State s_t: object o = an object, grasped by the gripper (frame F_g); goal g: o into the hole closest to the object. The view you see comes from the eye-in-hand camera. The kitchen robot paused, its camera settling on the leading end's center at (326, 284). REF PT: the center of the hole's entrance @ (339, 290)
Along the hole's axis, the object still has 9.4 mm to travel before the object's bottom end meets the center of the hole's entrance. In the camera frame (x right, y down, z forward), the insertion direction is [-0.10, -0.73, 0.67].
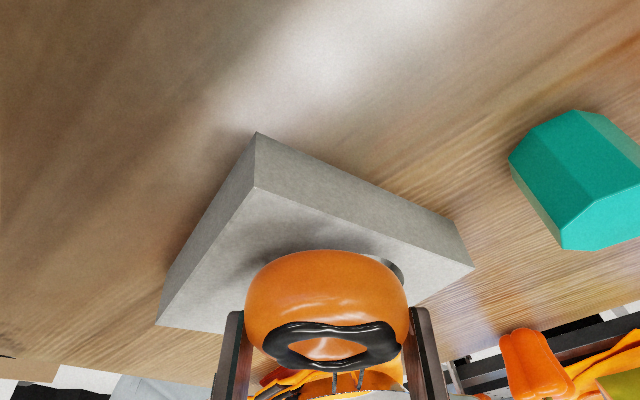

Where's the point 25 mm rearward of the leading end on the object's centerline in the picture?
(327, 349)

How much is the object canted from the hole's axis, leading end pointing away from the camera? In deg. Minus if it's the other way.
-1

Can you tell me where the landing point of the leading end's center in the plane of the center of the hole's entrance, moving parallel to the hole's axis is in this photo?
(323, 264)

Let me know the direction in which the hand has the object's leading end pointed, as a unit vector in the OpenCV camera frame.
[-0.01, -0.75, 0.66]

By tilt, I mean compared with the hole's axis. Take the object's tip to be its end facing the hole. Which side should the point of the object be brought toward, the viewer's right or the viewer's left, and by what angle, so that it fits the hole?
The viewer's left, 6°

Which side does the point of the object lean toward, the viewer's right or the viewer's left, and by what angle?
The viewer's right, 6°

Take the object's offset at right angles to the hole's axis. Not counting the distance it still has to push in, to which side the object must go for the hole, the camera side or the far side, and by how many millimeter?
To the far side, 25 mm.

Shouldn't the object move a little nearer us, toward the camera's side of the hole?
No

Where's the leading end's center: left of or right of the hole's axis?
Left

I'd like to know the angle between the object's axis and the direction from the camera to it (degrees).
63°

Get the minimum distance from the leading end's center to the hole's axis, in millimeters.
25 mm
